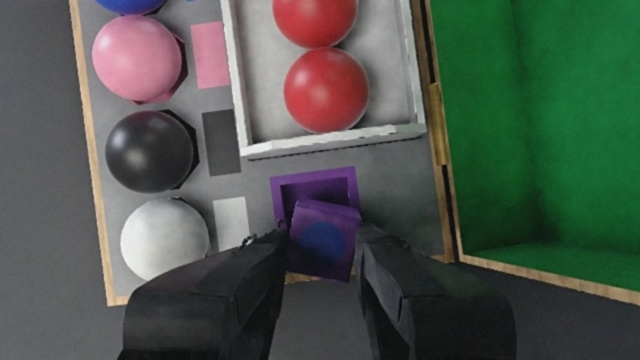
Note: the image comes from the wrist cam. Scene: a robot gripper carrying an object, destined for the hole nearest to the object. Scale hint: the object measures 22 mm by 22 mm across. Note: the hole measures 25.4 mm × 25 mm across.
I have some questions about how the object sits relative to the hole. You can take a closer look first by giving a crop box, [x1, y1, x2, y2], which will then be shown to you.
[220, 160, 420, 360]
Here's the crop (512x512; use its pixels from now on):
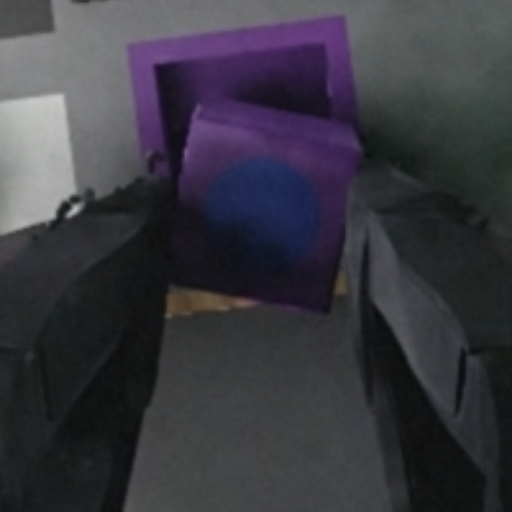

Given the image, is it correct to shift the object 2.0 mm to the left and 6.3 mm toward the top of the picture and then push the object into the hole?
Not yet. Swing the object's tail end 5 degrees toward the top of the picture, pivoting on its leading end. Roll it 18 degrees anticlockwise, as seen from its tail end. Then make that move, and slide it straight in.

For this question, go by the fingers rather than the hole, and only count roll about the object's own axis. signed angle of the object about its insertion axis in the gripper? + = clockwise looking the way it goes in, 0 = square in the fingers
+11°
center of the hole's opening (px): (249, 139)
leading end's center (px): (263, 183)
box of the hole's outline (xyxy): [152, 43, 346, 234]
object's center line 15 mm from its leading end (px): (261, 205)
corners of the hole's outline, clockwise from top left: (152, 63), (326, 43), (346, 215), (172, 234)
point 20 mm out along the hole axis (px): (246, 148)
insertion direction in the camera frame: [0.01, 0.01, 1.00]
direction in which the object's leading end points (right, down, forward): [0.02, -0.09, 1.00]

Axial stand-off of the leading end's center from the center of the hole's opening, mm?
Hard to tell from nearly end-on: roughly 0 to 6 mm. A side view would help.
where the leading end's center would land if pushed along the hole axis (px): (263, 182)
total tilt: 5 degrees
